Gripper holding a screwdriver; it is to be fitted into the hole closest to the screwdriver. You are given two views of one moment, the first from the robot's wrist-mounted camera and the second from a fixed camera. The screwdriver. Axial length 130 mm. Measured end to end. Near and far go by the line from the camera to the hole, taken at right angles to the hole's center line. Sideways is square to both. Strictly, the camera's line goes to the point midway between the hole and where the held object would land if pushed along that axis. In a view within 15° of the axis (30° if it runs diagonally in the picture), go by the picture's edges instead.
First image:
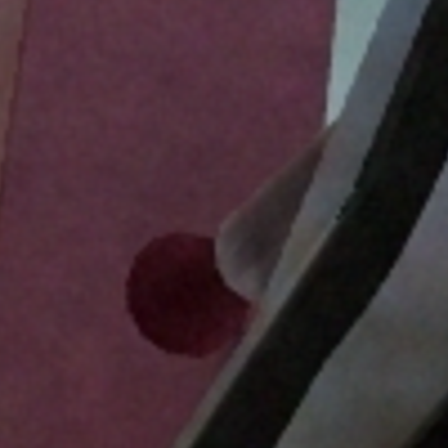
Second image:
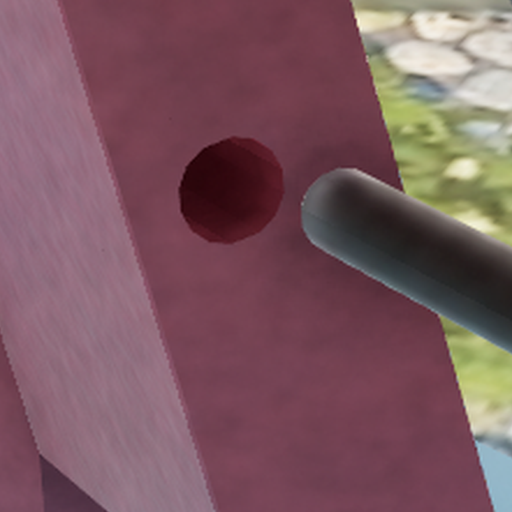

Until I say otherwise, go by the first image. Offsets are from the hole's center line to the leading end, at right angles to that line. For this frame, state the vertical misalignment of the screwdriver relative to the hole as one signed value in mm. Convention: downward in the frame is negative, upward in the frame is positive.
-2.5 mm
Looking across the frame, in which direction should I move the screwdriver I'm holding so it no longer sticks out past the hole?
To the right.
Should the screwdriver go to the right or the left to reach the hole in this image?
The right
